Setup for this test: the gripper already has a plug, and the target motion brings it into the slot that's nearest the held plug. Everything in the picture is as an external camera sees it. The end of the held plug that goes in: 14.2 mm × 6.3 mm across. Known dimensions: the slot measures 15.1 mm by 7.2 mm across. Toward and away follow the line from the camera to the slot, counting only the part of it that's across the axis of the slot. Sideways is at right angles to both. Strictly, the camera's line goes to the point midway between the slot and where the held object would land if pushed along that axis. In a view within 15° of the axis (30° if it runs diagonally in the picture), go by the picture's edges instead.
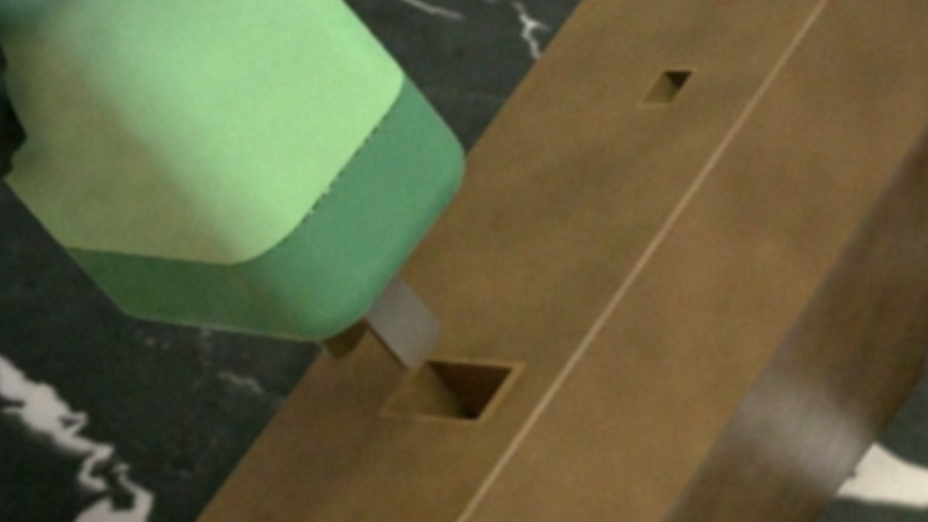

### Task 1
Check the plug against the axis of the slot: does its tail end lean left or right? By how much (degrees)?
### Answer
Right, 1°
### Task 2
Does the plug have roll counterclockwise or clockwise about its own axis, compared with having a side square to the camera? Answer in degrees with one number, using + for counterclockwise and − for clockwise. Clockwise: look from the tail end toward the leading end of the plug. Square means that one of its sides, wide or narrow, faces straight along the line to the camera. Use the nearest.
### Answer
24
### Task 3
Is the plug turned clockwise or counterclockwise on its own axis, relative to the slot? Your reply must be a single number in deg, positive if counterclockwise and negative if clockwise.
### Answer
-1
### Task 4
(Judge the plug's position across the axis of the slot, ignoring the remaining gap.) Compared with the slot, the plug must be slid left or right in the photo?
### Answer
Right
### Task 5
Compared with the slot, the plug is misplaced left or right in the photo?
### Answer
Left
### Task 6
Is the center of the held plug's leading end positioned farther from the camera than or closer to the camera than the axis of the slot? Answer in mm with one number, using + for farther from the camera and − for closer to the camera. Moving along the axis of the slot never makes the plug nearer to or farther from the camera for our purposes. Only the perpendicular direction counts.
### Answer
4.0
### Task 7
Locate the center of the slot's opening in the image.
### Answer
(450, 389)
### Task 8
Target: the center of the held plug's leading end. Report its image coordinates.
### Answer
(390, 348)
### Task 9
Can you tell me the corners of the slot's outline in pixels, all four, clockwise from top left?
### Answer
(425, 360), (513, 367), (476, 420), (388, 411)
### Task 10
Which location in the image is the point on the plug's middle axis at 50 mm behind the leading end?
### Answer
(98, 10)
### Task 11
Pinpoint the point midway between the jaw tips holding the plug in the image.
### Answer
(107, 54)
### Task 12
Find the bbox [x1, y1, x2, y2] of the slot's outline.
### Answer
[388, 360, 513, 420]
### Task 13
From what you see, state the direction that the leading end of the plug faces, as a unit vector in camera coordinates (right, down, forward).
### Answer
[0.53, 0.66, 0.53]
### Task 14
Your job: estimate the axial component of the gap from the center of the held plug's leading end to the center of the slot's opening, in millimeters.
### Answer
6.3 mm
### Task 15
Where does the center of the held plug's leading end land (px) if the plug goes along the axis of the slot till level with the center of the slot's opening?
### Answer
(425, 387)
